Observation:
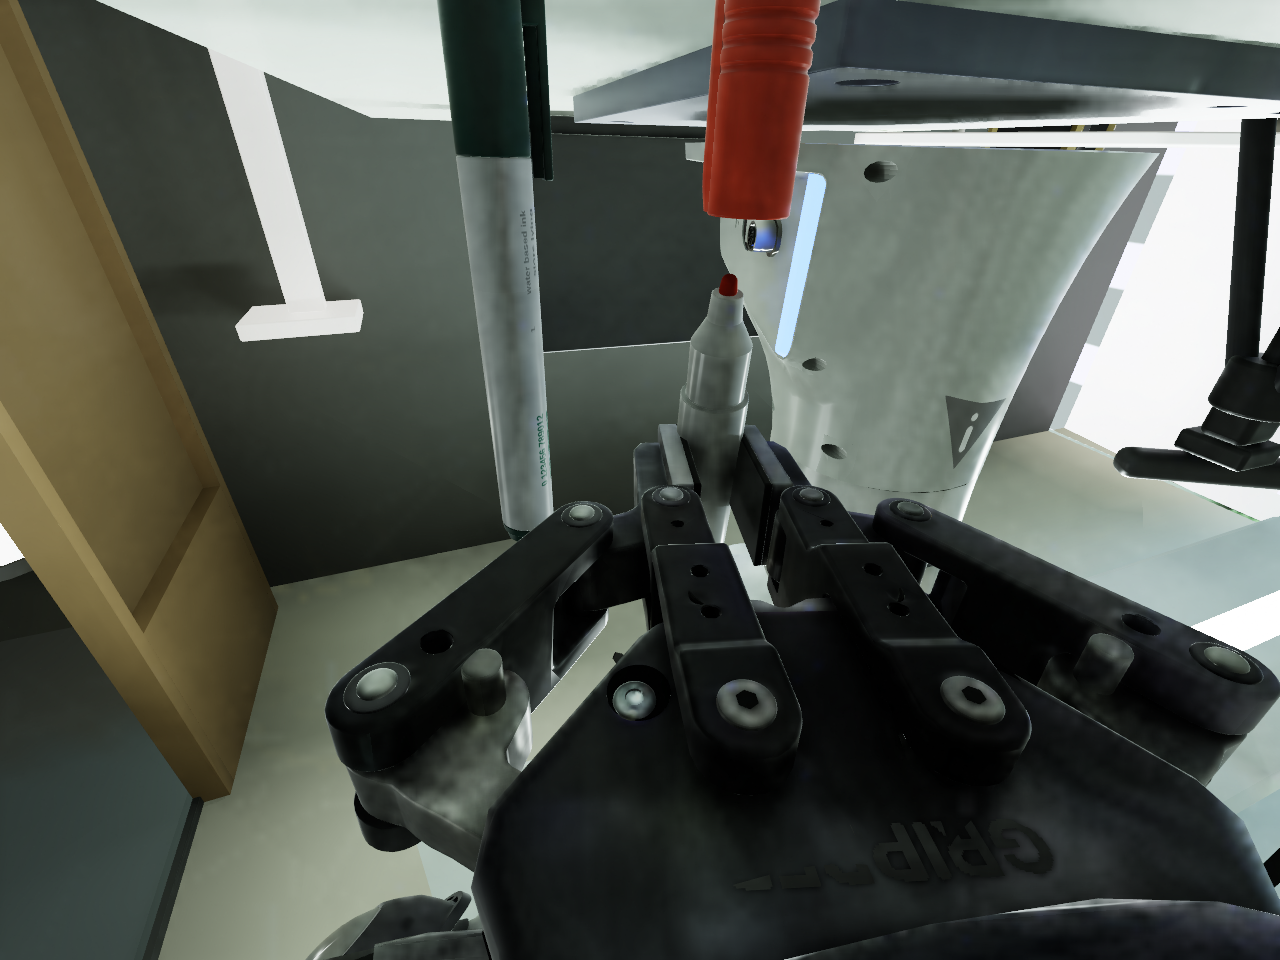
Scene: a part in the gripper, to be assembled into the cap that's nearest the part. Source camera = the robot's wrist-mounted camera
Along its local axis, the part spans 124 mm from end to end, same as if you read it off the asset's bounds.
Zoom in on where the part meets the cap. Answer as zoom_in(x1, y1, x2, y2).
zoom_in(600, 180, 830, 410)
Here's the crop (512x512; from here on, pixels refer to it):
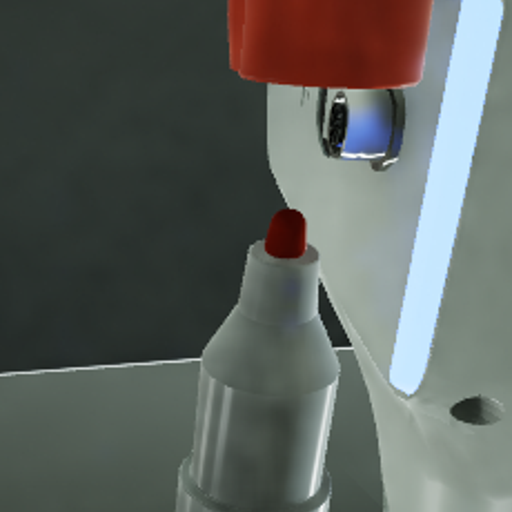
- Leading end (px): (290,210)
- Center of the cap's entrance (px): (328,77)
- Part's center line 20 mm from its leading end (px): (265,395)
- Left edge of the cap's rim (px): (248,75)
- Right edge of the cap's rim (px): (409,79)
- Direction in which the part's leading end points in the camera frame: [0.02, -0.75, -0.66]
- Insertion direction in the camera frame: [0.01, -0.86, -0.51]
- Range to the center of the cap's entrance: 13.0 cm
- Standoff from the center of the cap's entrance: 11.6 mm
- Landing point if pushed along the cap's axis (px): (301,78)
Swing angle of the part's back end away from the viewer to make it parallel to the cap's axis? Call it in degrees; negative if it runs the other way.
-11
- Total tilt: 11 deg
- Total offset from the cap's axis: 2.9 mm
